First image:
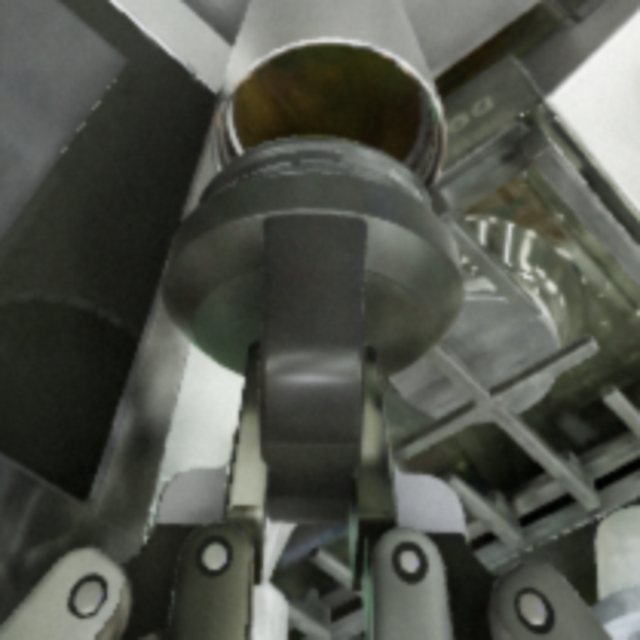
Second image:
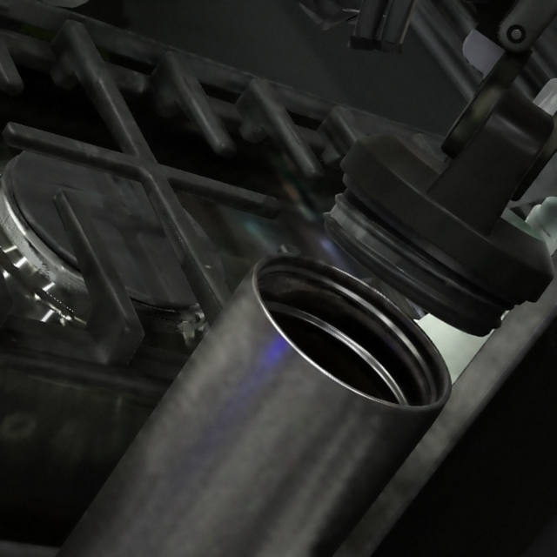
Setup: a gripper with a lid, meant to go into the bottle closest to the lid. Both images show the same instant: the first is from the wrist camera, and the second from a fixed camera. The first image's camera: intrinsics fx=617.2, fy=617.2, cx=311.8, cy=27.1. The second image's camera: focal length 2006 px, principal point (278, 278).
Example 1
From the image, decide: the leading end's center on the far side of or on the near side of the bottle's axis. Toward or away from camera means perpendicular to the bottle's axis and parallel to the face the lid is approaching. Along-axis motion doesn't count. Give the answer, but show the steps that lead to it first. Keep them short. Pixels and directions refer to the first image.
The first image: leading end at (314, 208), bottle at (328, 148)
The second image: leading end at (402, 282), bottle at (352, 329)
Let g be the gap along the axis, d the offset away from the first image's camera, and s the offset to the right in the first image
s ≈ -4.6 mm
In the first image it looks 16.8 mm out along the axis: 0.53 g + 0.85 d + 0.02 s = 16.8
In the second image it looks 21.1 mm out along the axis: 0.91 g + 0.41 d - 0.03 s = 21.1
Solving: g = 19.6 mm, d = 7.7 mm
Final answer: far side

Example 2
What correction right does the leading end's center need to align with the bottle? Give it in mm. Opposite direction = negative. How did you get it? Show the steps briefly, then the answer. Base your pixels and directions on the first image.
Leading end at (314, 208), bottle at (328, 148)
Gap along the axis ≈ 19.5 mm
Pushed straight in, it lands at (314, 169)
Its miss has a component of 14.7 px left
Scale that way ≈ 3.18 px/mm
Offset = 14.7 / 3.18 = 4.6 mm
Final answer: 4.6

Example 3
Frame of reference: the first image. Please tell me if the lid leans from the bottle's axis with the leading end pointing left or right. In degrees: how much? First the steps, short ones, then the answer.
Leading end at (314, 208)
50 mm back along its center line: (311, 394)
If it were straight, that would be at (313, 356)
The difference has a component of 3.0 px left
At about 4.61 px/mm, that's 3.0 / 4.61 = 0.7 mm
Its rear end leans asin(0.7 / 50) = 1° that way, so its leading end points right
Final answer: right, 1°

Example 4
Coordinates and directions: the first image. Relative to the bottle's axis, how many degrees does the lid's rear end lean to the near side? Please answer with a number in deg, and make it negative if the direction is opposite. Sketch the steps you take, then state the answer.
Leading end at (314, 208)
50 mm back along its center line: (311, 394)
If it were straight, that would be at (313, 356)
The difference has a component of 45.8 px to the far side
At about 3.39 px/mm, that's 45.8 / 3.39 = 13.5 mm
Its rear end leans asin(13.5 / 50) = 16° that way, so its leading end points to the near side
Final answer: -16
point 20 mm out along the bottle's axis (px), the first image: (330, 186)
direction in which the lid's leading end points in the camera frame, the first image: [0.01, -0.59, 0.80]
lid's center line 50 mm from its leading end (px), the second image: (494, 151)
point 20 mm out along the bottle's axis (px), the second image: (387, 282)
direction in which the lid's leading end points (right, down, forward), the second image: [-0.56, 0.81, 0.15]
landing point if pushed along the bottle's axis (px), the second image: (369, 328)

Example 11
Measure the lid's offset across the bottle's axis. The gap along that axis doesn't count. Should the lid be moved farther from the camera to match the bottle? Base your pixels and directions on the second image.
No

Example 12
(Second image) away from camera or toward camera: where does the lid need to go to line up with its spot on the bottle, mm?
toward camera, 8.1 mm
